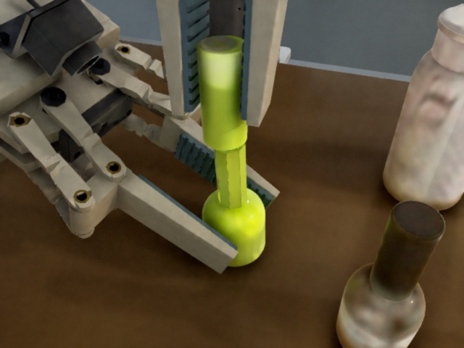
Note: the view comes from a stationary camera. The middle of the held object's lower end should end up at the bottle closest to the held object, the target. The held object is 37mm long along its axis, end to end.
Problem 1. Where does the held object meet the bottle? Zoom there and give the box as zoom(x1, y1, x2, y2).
zoom(90, 0, 290, 200)
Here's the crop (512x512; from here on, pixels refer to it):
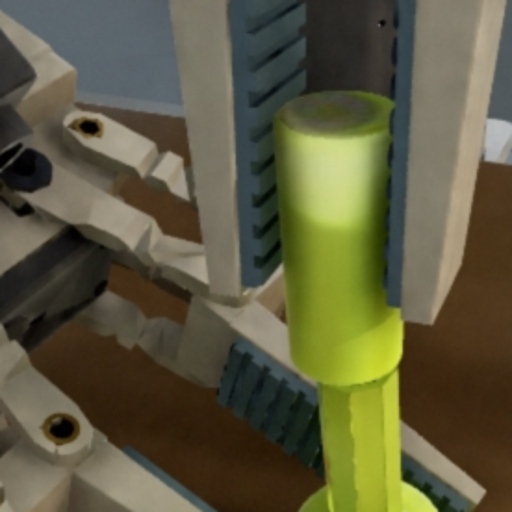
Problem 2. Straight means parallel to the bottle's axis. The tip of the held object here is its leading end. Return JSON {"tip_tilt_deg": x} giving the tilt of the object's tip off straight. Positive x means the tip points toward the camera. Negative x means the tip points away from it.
{"tip_tilt_deg": 4}
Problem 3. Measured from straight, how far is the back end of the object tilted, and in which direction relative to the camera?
4°, away from the camera
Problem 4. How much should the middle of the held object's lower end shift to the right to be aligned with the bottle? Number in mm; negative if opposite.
1.4
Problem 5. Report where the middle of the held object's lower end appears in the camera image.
[346, 354]
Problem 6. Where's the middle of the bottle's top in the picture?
[356, 365]
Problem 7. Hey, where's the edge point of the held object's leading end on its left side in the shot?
[289, 356]
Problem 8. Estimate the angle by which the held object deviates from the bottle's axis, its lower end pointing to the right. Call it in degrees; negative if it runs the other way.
-2
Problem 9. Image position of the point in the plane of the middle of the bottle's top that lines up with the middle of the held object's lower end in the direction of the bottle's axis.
[347, 381]
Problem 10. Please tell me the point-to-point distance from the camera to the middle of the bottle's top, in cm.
16.2 cm
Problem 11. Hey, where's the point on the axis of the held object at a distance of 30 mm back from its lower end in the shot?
[341, 163]
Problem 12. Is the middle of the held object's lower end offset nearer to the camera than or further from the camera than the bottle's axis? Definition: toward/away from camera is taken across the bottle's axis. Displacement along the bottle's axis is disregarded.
Nearer
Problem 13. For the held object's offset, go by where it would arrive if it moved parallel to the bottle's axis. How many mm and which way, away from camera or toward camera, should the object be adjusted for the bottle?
3.8 mm away from the camera.
